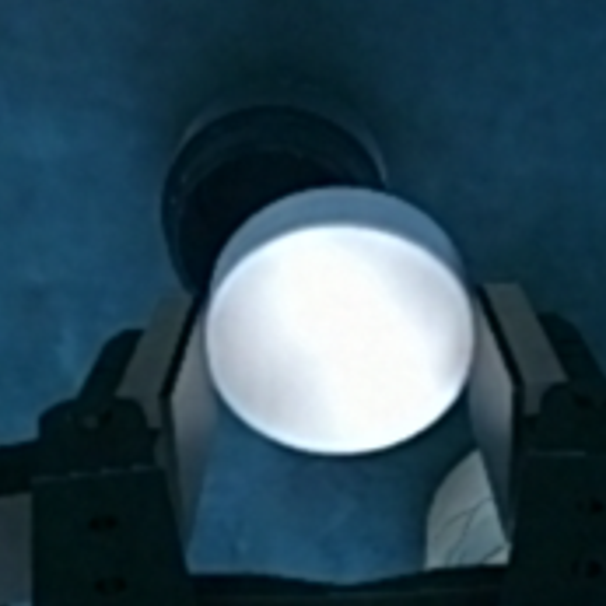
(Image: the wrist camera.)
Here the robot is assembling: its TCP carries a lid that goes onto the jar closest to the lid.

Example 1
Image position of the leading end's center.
(339, 305)
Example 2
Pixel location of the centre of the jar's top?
(271, 241)
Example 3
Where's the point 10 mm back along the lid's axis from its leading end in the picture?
(340, 339)
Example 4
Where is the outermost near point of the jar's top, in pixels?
(275, 139)
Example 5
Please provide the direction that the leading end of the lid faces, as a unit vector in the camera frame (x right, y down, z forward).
[0.01, -0.35, 0.94]
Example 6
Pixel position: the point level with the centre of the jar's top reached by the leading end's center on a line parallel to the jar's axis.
(338, 255)
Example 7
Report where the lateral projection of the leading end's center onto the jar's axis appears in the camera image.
(264, 289)
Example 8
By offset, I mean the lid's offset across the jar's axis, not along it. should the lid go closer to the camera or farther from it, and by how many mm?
closer to the camera, 2.0 mm
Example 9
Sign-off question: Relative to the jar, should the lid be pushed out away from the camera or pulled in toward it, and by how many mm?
In toward the camera, 2.0 mm
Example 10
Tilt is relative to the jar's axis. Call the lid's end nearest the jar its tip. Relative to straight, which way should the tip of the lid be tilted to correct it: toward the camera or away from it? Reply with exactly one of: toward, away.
away
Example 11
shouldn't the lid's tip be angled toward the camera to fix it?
no
